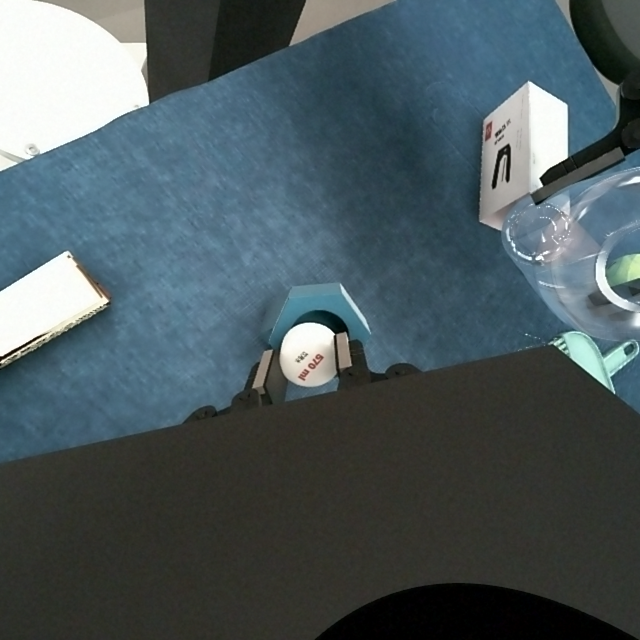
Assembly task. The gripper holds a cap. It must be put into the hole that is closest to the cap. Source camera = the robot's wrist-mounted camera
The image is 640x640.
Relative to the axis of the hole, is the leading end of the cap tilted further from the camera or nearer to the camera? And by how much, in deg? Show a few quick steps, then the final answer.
Leading end at [310, 347]
10 mm back along its center line: [310, 356]
If it were straight, that would be at [310, 354]
The difference has a component of 2.4 px further from the camera
At about 1.68 px/mm, that's 2.4 / 1.68 = 1.4 mm
Its rear end leans asin(1.4 / 10) = 8° that way, so its leading end points nearer to the camera
Final answer: Nearer, 8°

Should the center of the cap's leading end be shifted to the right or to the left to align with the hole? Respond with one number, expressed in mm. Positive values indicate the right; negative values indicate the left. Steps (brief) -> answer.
Leading end at [310, 347], hole at [319, 338]
Gap along the axis ≈ 3.0 mm
Pushed straight in, it lands at [310, 345]
Its miss has a component of 8.3 px to the left
Scale that way ≈ 1.73 px/mm
Offset = 8.3 / 1.73 = 4.8 mm
Final answer: 4.8

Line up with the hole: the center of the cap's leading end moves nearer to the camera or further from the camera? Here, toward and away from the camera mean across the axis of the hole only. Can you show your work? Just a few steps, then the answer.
Leading end at [310, 347], hole at [319, 338]
Gap along the axis ≈ 3.0 mm
Pushed straight in, it lands at [310, 345]
Its miss has a component of 7.1 px further from the camera
Scale that way ≈ 1.61 px/mm
Offset = 7.1 / 1.61 = 4.4 mm
Final answer: Nearer

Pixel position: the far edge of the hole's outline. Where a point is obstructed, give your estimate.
[318, 366]

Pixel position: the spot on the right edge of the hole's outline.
[349, 340]

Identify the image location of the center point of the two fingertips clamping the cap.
[309, 362]

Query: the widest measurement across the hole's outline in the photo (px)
61 px

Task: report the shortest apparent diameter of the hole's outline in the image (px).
56 px

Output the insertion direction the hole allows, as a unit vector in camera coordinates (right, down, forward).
[0.00, -0.31, 0.95]

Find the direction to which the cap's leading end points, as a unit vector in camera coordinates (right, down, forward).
[0.01, -0.45, 0.89]

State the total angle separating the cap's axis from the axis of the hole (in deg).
8°
